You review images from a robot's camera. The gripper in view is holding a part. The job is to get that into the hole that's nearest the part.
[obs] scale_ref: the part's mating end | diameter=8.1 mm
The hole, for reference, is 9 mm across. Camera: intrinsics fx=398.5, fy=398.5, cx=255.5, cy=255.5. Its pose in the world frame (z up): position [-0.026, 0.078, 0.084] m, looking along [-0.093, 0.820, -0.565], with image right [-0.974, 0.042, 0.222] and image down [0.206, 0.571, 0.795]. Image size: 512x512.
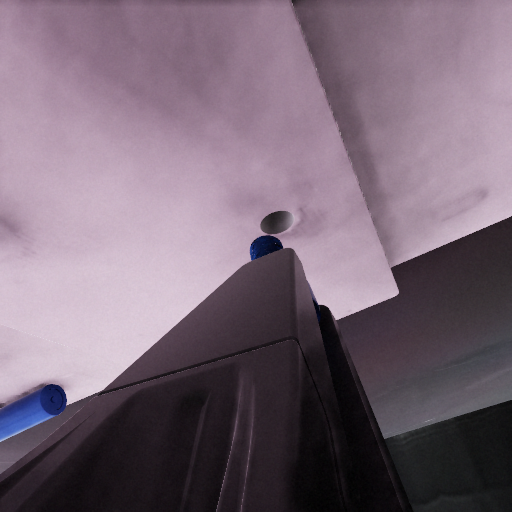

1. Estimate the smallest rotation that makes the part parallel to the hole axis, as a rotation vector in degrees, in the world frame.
[-26, -4, 0]
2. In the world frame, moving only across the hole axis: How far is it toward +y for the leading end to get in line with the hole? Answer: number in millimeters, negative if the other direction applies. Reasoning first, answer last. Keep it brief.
Move to the right ≈ 4.7 mm, along [-0.98, -0.18, 0.00]
Move away from the viewer ≈ 3.3 mm, along [-0.18, 0.98, 0.00]
y: 4.7 × -0.18 + 3.3 × 0.98 = 2.4 mm
Answer: 2.4
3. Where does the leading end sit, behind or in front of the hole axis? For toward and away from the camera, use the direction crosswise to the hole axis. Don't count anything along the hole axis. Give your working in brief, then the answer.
Leading end at [265, 249], hole at [277, 223]
Gap along the axis ≈ 9.0 mm
Pushed straight in, it lands at [257, 221]
Its miss has a component of 7.9 px toward the viewer
Scale that way ≈ 2.41 px/mm
Offset = 7.9 / 2.41 = 3.3 mm
Answer: In front
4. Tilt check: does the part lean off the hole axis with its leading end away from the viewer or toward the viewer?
Away
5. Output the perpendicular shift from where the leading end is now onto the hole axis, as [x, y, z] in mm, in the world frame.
[-5.3, 2.4, 0.0]
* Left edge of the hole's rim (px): [260, 228]
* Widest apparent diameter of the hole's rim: 34 px
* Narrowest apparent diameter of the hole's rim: 21 px
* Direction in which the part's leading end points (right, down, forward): [-0.12, -0.48, 0.87]
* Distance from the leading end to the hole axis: 5.8 mm
